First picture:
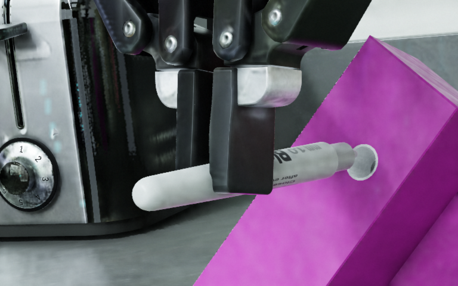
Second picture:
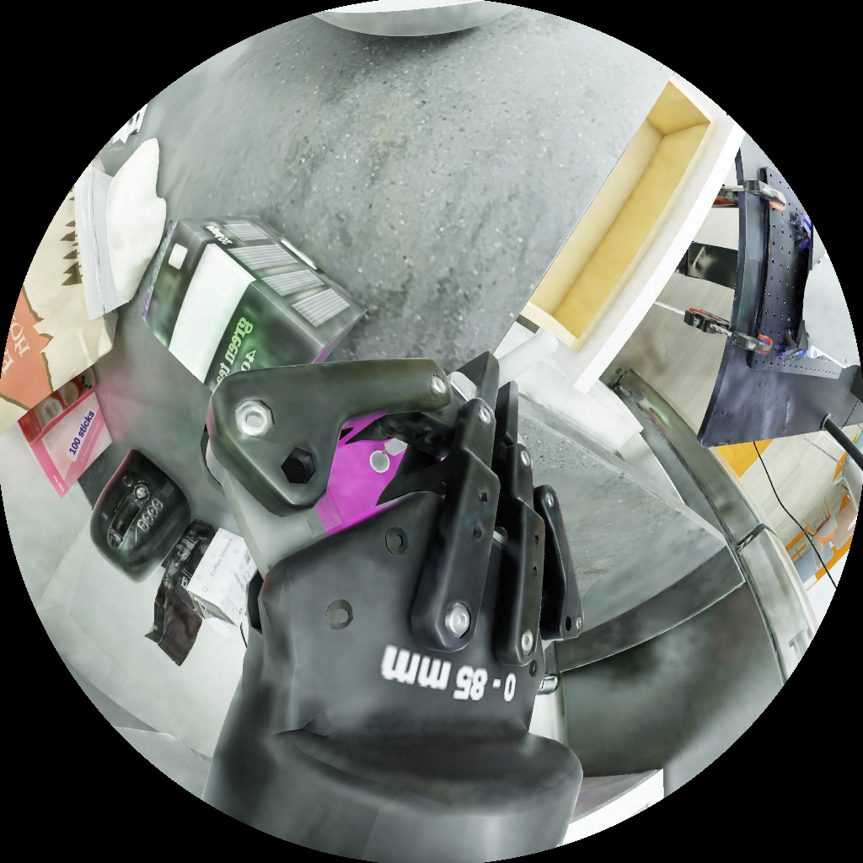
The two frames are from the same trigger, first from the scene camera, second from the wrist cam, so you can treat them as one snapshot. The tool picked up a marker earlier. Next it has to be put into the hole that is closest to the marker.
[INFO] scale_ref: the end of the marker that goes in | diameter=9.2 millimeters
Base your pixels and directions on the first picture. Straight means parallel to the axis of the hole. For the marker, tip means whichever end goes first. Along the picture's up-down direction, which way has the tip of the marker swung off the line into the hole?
Upward
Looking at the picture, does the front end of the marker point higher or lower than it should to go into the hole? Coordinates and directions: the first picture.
higher
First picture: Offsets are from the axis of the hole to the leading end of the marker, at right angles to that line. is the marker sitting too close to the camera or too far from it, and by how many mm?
too close to the camera, 4 mm
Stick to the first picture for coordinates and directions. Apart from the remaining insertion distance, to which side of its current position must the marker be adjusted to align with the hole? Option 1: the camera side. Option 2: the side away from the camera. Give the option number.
2
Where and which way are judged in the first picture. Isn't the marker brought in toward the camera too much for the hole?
Yes
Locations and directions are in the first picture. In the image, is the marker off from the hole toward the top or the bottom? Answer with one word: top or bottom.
top
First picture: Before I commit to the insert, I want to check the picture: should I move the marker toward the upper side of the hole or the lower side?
Move it toward the lower side in the picture.
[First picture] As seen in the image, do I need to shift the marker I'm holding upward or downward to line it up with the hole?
downward
